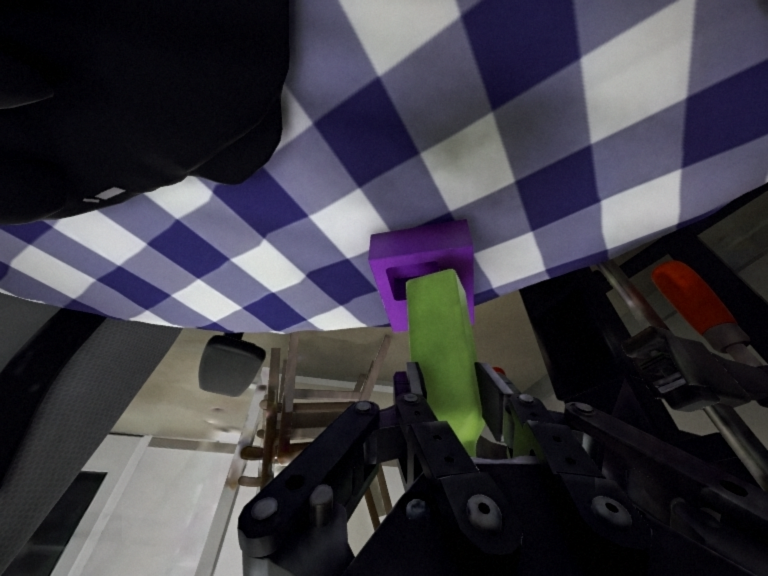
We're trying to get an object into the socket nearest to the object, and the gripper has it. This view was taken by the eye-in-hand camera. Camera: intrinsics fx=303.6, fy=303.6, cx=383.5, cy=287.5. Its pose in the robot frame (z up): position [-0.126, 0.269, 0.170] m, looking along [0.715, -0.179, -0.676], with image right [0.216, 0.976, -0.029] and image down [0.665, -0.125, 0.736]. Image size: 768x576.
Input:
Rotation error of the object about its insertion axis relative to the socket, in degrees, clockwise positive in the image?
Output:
-13.1
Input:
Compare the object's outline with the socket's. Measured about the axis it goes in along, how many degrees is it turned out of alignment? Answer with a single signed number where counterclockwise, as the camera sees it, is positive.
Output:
+13.1 degrees
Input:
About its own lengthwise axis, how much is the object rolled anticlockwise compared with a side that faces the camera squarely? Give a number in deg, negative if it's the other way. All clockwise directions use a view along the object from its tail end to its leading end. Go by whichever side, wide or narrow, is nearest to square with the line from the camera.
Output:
13.7
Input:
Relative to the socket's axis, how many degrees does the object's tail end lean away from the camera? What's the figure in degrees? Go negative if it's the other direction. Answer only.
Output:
11.4
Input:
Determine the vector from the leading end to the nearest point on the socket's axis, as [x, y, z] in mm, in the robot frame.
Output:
[2.3, -13.8, 0.0]
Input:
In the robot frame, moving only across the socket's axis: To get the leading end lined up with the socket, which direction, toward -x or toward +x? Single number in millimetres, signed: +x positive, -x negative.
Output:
2.3
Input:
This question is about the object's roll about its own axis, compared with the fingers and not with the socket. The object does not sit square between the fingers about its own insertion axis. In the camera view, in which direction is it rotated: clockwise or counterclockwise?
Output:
Counterclockwise
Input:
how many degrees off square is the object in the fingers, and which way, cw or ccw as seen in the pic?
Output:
25.8° ccw
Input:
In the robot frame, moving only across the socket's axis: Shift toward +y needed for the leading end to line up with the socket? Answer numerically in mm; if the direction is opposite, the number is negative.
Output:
-13.8
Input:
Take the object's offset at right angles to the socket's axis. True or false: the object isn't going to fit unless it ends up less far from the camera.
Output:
False
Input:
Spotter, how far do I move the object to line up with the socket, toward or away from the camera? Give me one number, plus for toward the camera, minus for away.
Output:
-3.2 mm
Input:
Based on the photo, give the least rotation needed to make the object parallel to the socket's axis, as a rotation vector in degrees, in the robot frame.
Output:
[0, -11, 0]
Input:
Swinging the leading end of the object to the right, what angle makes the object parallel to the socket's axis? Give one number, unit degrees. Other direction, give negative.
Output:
0.8
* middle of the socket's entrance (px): (414, 282)
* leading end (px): (435, 284)
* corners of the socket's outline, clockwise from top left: (384, 268), (438, 260), (442, 295), (394, 301)
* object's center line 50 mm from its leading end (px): (445, 359)
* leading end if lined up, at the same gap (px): (415, 289)
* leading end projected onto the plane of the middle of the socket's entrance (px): (434, 277)
